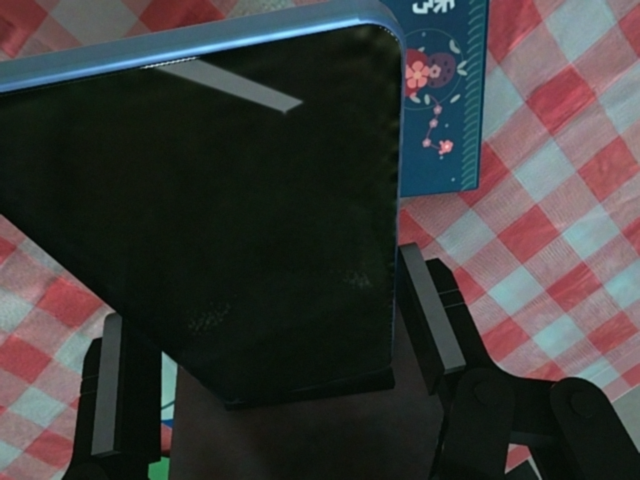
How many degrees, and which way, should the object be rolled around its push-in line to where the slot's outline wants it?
5° clockwise.
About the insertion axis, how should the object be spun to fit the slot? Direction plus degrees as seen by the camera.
CW 5°
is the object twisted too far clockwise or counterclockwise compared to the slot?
counterclockwise
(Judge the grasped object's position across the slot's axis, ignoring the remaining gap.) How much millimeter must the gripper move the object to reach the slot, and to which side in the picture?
1 mm to the left
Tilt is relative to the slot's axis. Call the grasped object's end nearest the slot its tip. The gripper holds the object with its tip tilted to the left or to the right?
The tip is tilted to the right.
